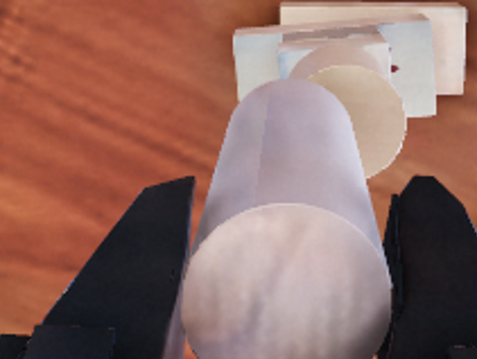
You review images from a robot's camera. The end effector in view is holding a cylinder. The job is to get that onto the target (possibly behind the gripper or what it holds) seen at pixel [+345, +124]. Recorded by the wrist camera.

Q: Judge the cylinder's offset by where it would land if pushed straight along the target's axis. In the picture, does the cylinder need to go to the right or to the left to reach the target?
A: It needs to go to the right.
